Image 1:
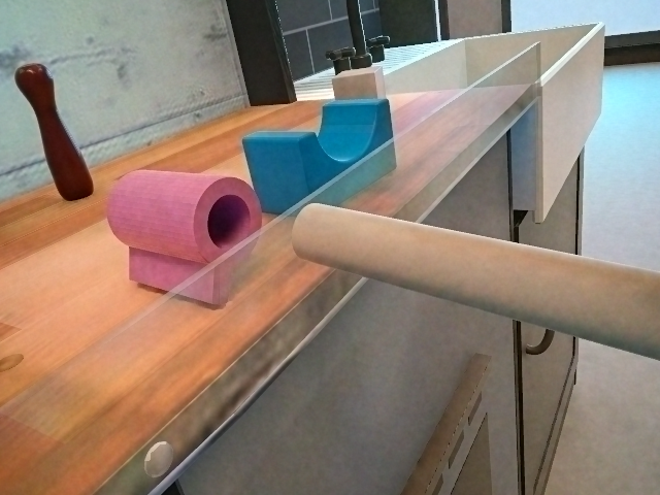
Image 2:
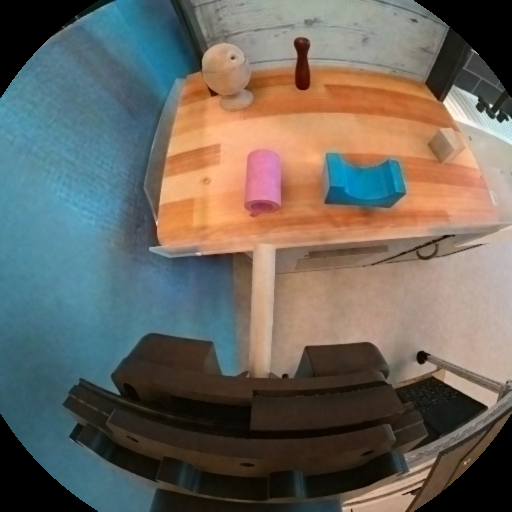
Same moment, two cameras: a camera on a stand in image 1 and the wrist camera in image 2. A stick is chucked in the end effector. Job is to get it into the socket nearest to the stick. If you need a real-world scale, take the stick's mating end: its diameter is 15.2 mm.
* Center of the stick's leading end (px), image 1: (309, 231)
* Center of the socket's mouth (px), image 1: (229, 222)
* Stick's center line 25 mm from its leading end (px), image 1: (393, 251)
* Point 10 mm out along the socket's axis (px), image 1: (254, 226)
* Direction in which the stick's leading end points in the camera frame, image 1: [-0.79, -0.20, 0.58]
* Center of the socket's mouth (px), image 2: (262, 207)
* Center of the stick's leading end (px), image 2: (264, 244)
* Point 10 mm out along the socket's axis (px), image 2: (261, 220)
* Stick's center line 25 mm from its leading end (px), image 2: (263, 281)
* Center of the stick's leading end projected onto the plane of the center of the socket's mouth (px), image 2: (265, 207)
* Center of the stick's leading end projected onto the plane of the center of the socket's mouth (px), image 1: (236, 221)
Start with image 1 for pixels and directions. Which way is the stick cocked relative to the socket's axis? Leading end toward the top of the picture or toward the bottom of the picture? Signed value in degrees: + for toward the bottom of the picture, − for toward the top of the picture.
-4
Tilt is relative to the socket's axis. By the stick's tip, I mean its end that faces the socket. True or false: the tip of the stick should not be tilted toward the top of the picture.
True
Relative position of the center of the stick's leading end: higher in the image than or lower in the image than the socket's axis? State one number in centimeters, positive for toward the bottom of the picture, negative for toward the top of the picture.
-0.07
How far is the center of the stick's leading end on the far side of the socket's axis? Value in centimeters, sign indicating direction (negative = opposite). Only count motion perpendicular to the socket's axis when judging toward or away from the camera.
0.25
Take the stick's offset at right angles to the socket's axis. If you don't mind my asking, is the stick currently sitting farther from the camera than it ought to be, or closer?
farther
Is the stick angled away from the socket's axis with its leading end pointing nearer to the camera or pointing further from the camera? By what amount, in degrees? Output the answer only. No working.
1° nearer
